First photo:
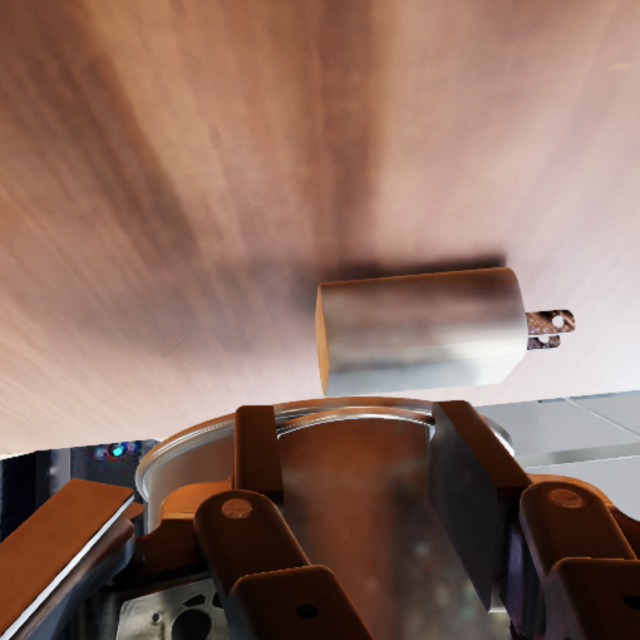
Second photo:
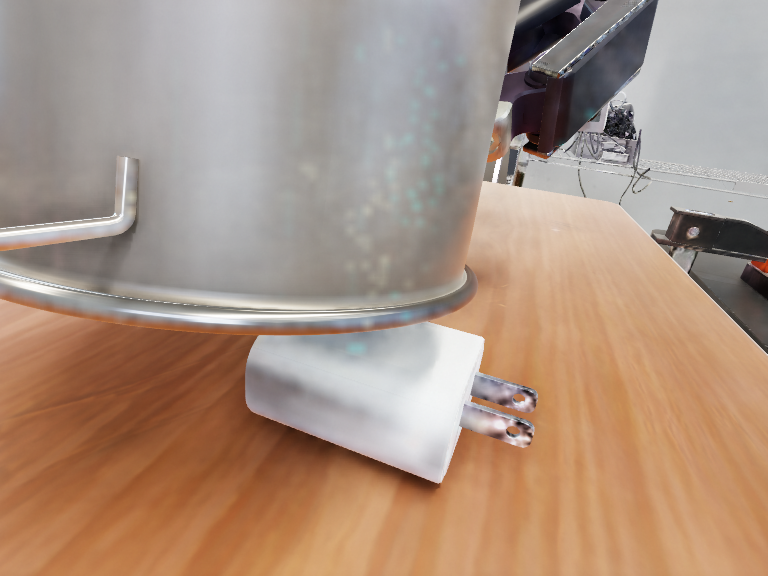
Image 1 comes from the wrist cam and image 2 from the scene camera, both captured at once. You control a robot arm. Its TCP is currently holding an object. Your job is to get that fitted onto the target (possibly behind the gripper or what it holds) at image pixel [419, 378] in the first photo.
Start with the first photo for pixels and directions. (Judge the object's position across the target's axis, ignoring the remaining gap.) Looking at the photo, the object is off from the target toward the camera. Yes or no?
No

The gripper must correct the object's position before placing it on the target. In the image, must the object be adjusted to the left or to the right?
To the right

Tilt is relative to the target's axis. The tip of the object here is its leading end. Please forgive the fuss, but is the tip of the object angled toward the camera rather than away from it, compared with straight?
No
